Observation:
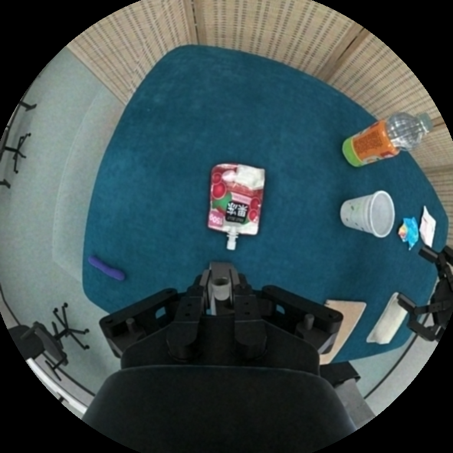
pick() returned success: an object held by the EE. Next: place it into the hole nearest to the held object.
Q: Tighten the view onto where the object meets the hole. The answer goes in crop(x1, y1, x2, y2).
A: crop(180, 250, 280, 350)
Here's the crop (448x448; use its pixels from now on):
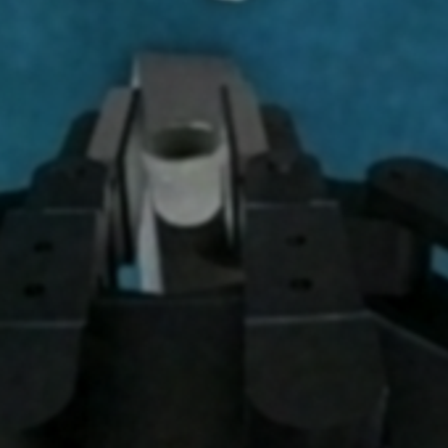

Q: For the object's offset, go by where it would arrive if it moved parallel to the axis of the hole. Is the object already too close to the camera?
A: No

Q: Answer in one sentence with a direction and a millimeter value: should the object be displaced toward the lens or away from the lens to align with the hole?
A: It should be displaced 4 mm toward the lens.

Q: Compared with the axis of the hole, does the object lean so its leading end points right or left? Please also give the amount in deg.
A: Right, 8 deg

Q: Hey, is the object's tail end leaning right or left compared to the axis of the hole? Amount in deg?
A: Left, 8 deg

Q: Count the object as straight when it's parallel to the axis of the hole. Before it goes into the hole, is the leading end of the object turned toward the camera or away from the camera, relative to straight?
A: away
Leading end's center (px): [188, 209]
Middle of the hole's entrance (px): [238, 243]
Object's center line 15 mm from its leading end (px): [183, 149]
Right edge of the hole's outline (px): [288, 247]
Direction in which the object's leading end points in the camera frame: [0.06, 0.98, 0.17]
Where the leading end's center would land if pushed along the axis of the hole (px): [186, 227]
